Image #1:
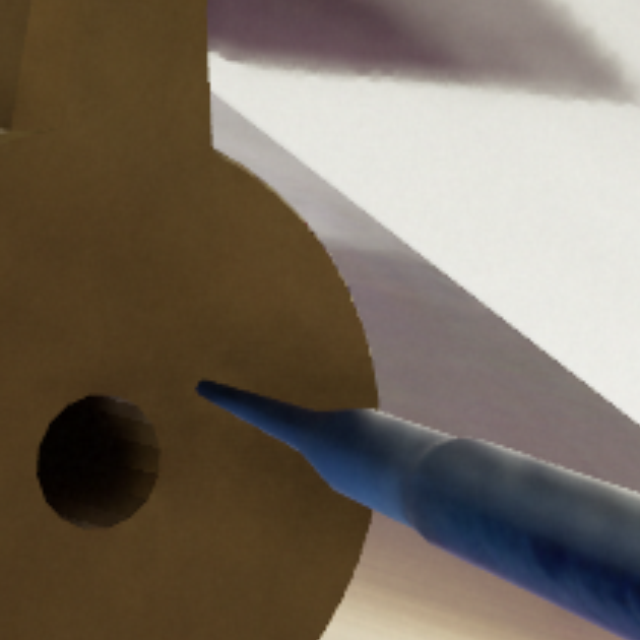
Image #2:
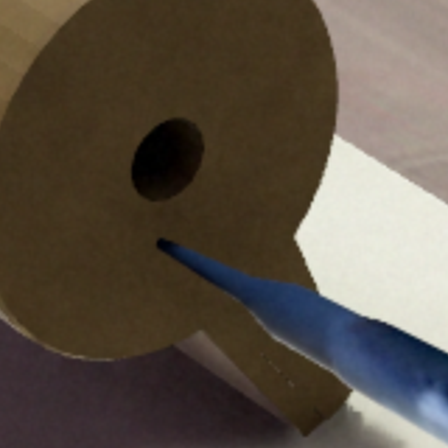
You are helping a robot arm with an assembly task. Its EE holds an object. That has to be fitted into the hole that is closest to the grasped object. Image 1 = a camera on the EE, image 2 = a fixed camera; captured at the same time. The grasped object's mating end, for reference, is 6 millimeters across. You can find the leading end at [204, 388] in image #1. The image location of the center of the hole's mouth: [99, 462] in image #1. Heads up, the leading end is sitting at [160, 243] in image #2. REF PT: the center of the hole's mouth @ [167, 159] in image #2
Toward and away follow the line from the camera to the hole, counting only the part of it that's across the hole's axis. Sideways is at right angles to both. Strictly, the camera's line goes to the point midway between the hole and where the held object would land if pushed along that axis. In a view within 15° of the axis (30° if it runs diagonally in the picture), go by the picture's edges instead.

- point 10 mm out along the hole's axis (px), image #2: [242, 208]
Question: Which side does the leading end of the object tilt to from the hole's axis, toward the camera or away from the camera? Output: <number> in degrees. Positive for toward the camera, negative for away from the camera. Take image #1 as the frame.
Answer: -2
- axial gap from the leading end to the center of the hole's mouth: 2 mm
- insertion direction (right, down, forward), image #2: [-0.70, -0.45, 0.56]
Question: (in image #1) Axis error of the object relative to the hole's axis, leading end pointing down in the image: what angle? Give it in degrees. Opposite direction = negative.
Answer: -5
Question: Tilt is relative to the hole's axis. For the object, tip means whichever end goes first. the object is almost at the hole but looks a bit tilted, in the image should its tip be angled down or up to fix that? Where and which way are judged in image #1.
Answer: its tip should be angled down.
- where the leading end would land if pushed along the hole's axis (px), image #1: [186, 384]
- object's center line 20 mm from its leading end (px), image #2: [313, 325]
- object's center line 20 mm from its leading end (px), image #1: [390, 465]
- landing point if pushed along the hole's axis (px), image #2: [147, 234]
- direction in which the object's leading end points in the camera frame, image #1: [-0.66, -0.24, 0.71]
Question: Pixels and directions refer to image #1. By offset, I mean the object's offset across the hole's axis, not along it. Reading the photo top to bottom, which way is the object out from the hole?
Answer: Toward the top
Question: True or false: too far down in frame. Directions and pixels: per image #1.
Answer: False
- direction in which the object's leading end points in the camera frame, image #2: [-0.70, -0.37, 0.61]
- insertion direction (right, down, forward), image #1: [-0.70, -0.16, 0.69]
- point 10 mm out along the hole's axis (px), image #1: [194, 487]
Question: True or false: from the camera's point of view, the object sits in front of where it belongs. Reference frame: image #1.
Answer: False
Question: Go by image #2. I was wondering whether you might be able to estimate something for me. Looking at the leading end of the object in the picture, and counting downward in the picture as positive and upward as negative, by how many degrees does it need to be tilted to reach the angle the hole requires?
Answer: -4°
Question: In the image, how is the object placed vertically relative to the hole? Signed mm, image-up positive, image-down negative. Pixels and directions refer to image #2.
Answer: -6 mm
